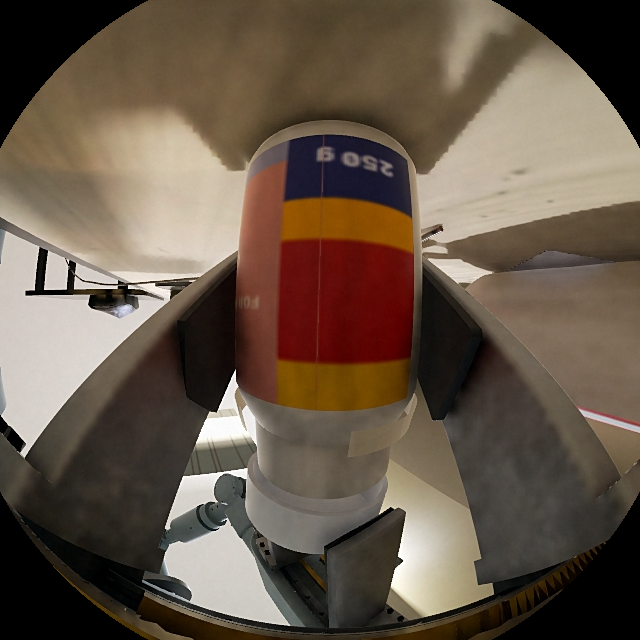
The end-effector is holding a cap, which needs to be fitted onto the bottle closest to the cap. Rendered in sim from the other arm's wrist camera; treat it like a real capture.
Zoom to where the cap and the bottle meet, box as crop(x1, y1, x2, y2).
crop(240, 370, 470, 600)
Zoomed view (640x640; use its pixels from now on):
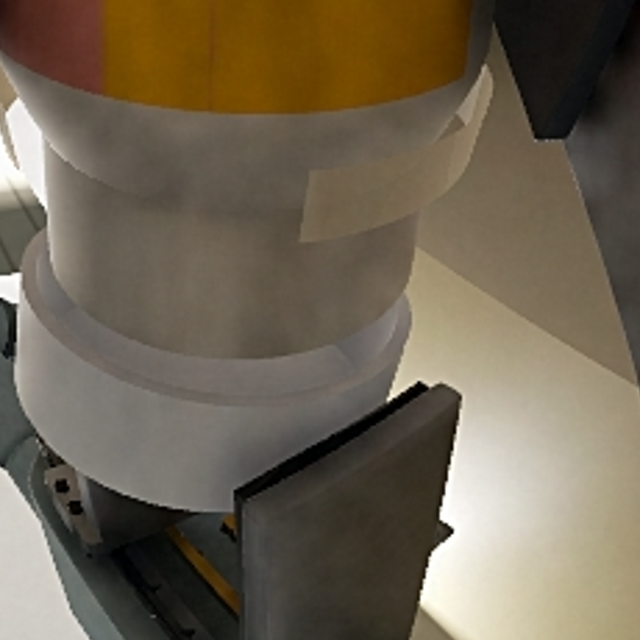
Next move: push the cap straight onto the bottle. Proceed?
Not yet. Tilt the cap's rear end 7° right and 5° farther from the camera, pivoting on its leading end. Shift the cap 1.5 mm right. Then guide it straight on.
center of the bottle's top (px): [232, 242]
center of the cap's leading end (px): [218, 281]
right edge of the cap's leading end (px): [407, 296]
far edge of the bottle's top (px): [234, 164]
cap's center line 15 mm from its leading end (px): [203, 362]
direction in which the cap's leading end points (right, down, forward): [0.15, -0.99, 0.05]
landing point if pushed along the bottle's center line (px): [220, 239]
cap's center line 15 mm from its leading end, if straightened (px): [216, 358]
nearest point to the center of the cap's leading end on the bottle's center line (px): [230, 284]
